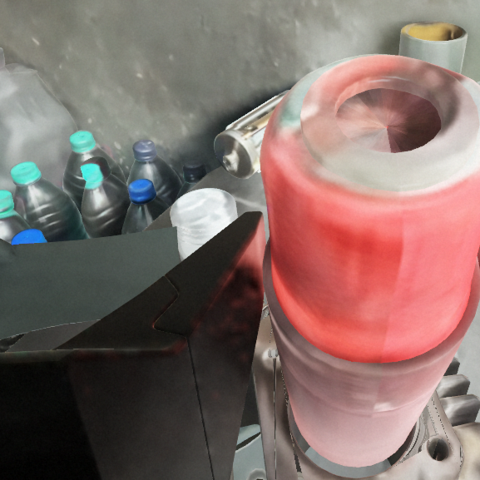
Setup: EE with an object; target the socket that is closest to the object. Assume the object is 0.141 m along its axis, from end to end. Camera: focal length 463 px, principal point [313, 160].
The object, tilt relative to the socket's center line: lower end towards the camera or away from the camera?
Away

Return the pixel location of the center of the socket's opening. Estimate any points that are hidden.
[351, 406]

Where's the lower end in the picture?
[353, 393]

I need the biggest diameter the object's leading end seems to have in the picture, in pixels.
136 px

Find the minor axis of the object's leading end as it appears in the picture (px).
124 px

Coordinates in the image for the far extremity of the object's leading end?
[357, 332]

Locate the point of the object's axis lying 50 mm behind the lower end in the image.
[359, 341]

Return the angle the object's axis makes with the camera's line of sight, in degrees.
16°

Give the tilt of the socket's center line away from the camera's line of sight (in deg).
27°

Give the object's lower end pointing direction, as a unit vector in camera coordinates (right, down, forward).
[0.02, 0.67, 0.74]

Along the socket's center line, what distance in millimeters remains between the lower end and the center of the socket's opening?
9.6 mm

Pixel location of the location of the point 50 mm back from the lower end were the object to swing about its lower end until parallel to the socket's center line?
[359, 307]

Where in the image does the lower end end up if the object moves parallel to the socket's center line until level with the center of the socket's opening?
[352, 406]
